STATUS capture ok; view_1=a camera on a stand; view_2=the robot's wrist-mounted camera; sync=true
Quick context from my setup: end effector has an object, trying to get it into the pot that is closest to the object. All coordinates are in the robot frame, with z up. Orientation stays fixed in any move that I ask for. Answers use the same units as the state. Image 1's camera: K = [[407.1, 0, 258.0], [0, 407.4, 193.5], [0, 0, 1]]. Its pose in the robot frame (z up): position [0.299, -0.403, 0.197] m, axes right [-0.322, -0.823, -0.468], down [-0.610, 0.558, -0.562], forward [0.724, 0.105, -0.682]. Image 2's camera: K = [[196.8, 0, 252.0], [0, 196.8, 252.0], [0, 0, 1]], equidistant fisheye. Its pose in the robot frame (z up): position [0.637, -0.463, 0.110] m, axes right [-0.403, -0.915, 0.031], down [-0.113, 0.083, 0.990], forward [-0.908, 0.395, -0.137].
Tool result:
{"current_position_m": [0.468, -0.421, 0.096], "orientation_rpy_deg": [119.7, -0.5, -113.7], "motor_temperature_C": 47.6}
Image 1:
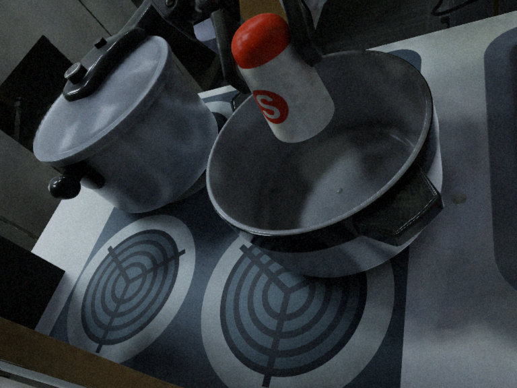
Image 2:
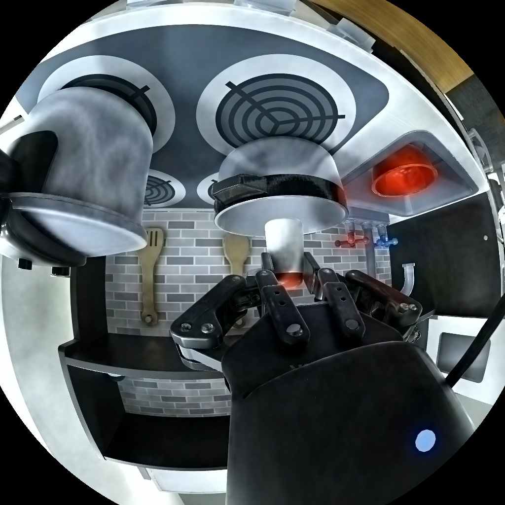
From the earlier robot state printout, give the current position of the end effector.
[0.468, -0.421, 0.096]
